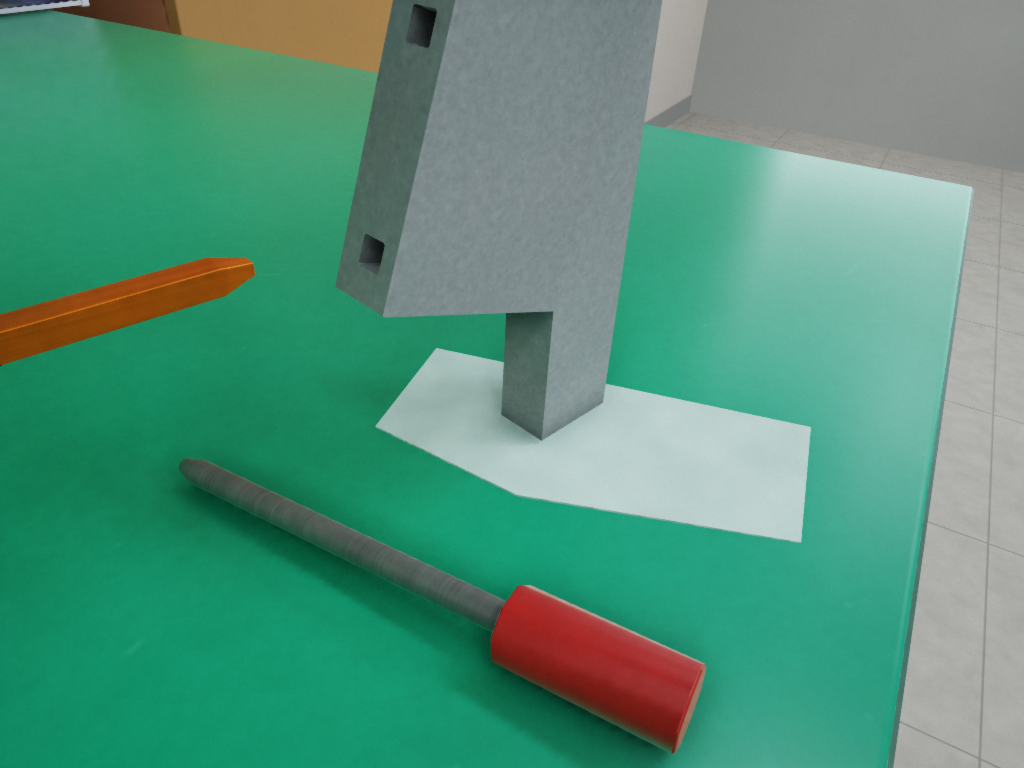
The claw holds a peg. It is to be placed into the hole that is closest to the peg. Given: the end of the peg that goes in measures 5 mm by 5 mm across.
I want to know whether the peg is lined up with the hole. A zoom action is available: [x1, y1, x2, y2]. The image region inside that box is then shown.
[0, 20, 460, 480]
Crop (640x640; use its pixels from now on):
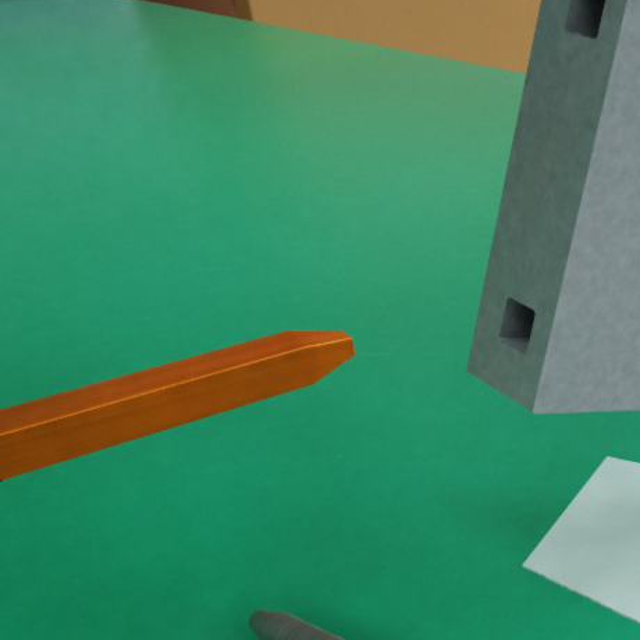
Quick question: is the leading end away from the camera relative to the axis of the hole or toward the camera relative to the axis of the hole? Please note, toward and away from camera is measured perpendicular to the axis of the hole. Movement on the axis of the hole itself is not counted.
Away
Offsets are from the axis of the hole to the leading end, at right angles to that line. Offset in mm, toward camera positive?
-8.1 mm
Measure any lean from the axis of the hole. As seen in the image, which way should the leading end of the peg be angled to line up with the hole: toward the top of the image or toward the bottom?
bottom
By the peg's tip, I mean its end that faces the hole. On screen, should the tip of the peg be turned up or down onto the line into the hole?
down
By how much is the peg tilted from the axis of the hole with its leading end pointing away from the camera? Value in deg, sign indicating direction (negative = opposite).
-9
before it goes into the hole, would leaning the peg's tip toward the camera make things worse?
yes
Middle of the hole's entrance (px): (516, 326)
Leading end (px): (350, 342)
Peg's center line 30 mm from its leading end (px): (69, 424)
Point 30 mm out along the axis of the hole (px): (285, 315)
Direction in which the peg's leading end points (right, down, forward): [0.74, -0.37, 0.57]
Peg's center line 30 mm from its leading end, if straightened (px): (60, 335)
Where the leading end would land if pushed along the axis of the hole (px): (477, 346)
